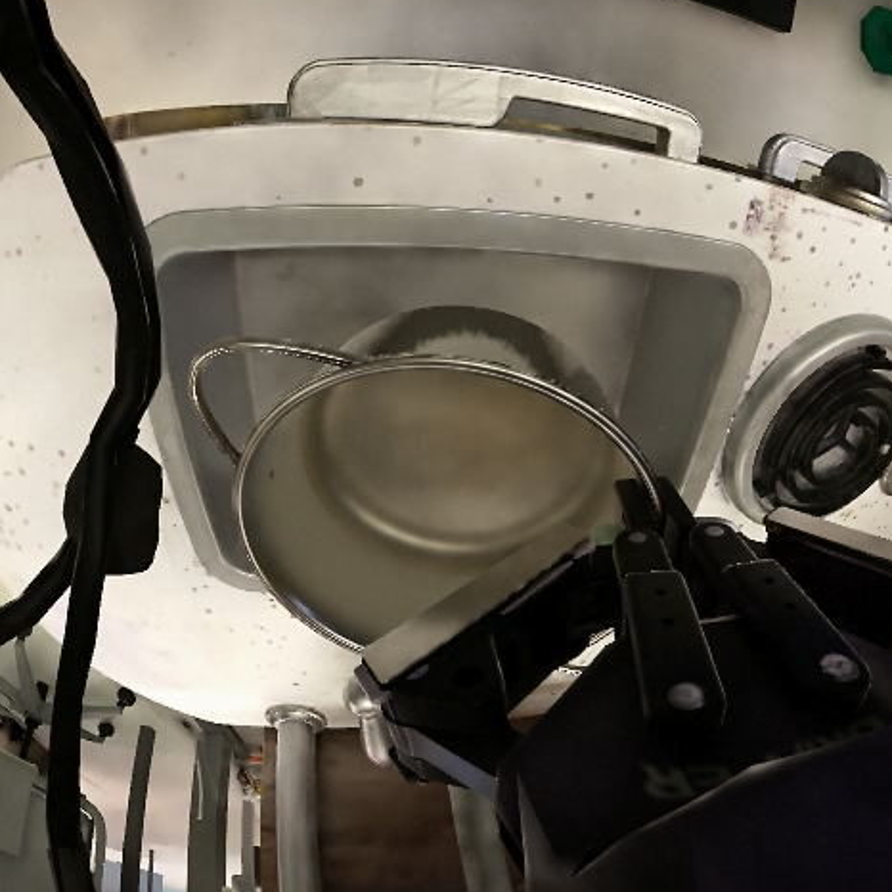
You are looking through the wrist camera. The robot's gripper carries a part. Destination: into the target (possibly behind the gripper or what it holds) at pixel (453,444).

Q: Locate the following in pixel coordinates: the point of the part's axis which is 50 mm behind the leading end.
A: [446, 534]

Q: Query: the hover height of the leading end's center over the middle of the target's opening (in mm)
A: 8.9 mm

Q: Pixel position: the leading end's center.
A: [460, 443]

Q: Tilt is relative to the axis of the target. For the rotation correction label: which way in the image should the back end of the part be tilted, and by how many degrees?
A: Right, 10°

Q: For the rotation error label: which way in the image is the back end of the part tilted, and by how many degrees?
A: Left, 10°

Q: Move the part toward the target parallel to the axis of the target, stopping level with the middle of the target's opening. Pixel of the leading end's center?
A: [458, 430]

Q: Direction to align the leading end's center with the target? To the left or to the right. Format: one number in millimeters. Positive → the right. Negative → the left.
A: -2.7

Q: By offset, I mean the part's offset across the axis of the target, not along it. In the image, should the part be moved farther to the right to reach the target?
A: No

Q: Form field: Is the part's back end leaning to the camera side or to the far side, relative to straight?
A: The back end leans 3° to the camera side.

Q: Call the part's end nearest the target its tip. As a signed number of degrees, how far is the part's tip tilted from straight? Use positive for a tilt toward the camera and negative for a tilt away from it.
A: -3°

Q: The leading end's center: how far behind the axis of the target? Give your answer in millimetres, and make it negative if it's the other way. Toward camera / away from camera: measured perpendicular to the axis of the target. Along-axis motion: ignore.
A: -6.6

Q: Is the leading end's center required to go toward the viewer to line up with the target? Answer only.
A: No

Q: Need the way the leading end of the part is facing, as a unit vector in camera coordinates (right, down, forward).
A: [-0.05, -0.55, 0.83]

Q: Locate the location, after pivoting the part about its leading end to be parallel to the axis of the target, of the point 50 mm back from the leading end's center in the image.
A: [476, 537]

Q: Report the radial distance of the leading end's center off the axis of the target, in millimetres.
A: 7.1 mm

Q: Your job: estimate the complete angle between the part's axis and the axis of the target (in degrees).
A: 11 deg
